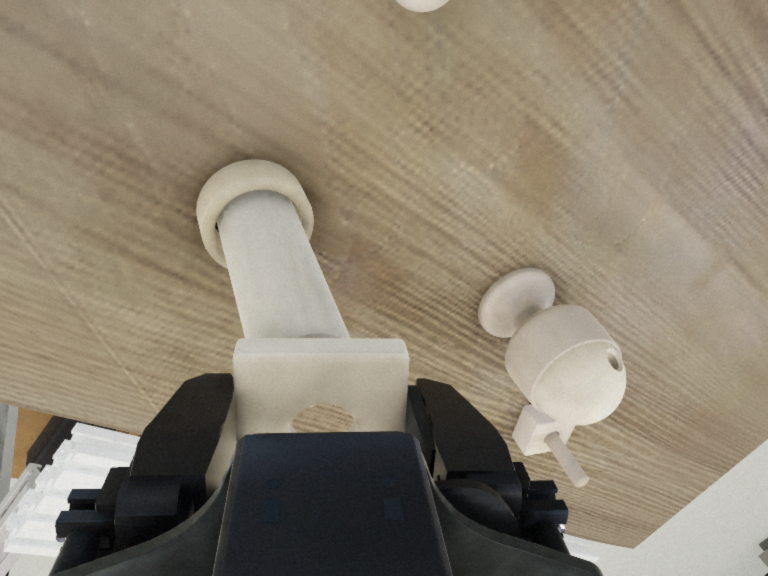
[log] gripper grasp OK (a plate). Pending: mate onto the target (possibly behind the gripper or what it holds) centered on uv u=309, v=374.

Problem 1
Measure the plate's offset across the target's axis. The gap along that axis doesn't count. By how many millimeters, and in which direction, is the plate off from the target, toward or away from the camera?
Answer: 2.2 mm away from the camera
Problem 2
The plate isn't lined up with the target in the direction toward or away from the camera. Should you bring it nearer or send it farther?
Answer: Nearer
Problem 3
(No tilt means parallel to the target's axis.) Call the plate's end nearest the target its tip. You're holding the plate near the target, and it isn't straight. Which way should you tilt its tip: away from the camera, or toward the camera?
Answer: toward
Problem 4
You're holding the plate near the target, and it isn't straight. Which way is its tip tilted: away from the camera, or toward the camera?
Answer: away
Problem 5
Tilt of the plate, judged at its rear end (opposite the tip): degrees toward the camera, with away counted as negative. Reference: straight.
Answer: 19°
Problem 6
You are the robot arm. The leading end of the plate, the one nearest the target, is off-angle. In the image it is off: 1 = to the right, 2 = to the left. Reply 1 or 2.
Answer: 1
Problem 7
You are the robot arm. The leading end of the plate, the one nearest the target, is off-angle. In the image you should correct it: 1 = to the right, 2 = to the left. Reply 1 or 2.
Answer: 2
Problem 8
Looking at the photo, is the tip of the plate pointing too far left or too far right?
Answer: It's pointing too far right.
